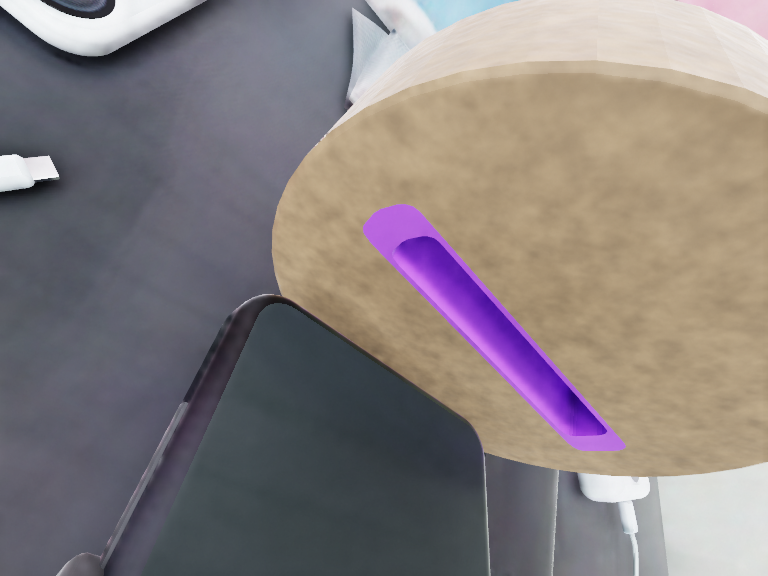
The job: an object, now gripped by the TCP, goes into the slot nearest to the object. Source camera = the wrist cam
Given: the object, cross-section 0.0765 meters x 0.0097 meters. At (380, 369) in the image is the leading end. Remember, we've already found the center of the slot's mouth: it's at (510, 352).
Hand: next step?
Tilt the object's back end 13° left and 3° to the far side, pivoting on its leading end. Shift the object 28.6 mm right and 3.5 mm to the near side. Then slide it straight in.
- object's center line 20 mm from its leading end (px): (367, 451)
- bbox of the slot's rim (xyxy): [397, 236, 602, 435]
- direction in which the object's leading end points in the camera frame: [0.12, -0.71, 0.69]
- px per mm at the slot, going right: 4.3
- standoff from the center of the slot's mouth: 14.1 mm
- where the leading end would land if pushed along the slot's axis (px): (398, 325)
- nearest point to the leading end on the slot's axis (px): (500, 403)
